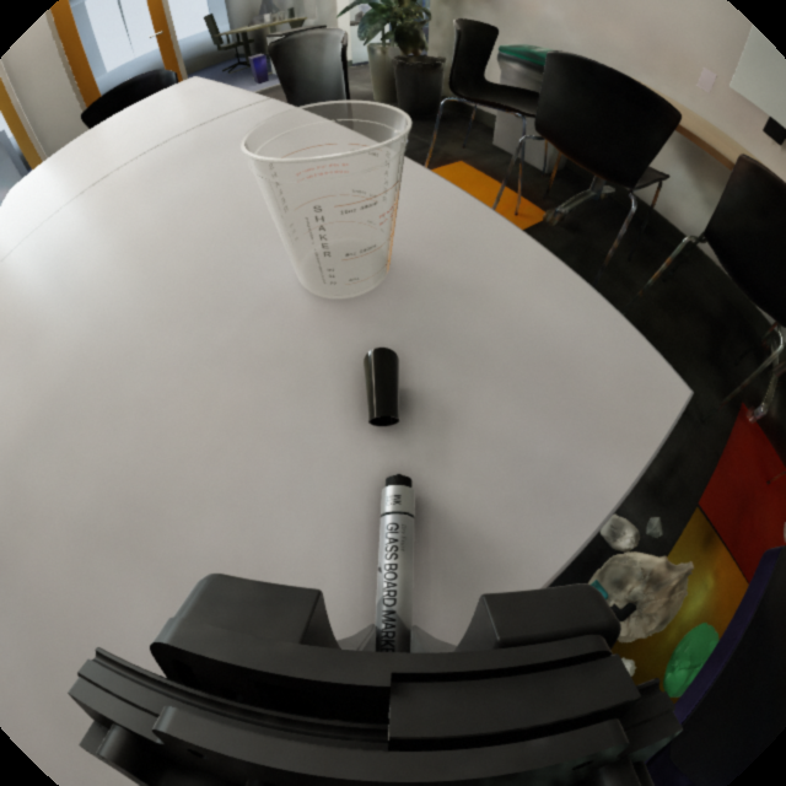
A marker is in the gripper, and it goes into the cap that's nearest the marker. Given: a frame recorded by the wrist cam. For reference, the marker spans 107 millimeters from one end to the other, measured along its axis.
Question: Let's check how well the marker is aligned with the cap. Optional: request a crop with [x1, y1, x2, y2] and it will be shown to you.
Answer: [300, 340, 510, 550]
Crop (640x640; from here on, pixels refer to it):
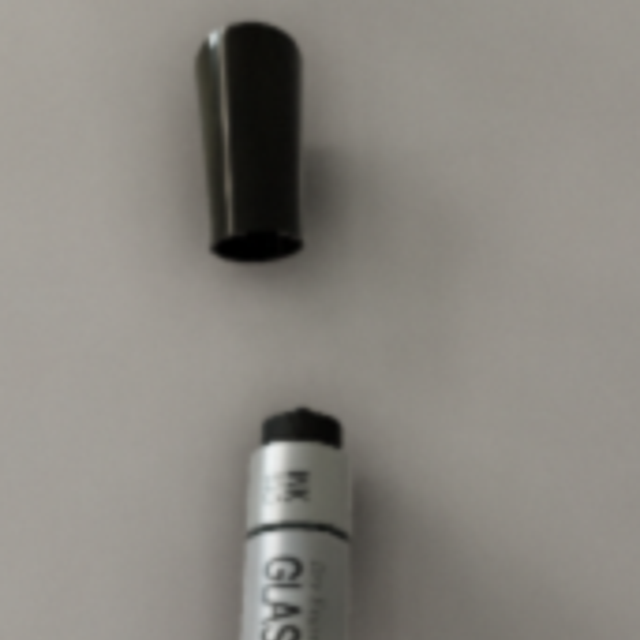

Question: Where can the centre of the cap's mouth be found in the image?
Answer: (257, 247)

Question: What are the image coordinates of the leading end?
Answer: (302, 407)

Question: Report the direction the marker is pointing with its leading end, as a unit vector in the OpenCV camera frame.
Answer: [0.04, -0.78, 0.62]

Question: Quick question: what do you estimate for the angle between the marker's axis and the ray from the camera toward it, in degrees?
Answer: 64.5°

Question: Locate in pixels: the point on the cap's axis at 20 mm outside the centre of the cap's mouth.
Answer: (262, 361)

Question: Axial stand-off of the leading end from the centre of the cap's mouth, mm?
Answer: 28 mm

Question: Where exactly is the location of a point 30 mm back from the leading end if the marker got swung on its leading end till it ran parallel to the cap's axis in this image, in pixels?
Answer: (313, 587)

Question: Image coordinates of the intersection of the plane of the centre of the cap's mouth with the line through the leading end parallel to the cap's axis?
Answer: (293, 250)

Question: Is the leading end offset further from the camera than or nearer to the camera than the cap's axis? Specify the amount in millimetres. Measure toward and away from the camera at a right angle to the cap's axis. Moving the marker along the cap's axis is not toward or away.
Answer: Further, 2 mm

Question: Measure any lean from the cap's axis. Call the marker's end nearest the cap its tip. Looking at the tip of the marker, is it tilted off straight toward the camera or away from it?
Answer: Away

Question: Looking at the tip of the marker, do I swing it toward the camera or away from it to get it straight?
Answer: Toward

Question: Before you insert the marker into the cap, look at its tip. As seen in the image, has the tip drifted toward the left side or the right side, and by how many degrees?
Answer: The right side, 5.0 degrees

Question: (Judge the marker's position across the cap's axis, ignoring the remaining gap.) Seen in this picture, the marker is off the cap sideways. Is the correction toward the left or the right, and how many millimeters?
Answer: Toward the left, 6 mm

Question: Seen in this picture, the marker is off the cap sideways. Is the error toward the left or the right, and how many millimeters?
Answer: Toward the right, 6 mm

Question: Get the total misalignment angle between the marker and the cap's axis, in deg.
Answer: 15.2°
